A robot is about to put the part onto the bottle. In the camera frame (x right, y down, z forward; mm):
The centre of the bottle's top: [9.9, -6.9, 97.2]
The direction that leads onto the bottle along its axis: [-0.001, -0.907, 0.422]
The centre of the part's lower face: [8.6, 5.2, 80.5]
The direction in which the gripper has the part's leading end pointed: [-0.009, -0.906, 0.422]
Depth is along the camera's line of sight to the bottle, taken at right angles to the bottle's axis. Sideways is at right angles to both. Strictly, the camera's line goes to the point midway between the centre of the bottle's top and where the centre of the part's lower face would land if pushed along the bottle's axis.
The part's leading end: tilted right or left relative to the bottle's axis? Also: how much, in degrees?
0°
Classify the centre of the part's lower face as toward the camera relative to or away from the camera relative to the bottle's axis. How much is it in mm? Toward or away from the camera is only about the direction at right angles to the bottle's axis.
10.1 mm toward
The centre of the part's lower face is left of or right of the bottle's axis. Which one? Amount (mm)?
0.1 mm left
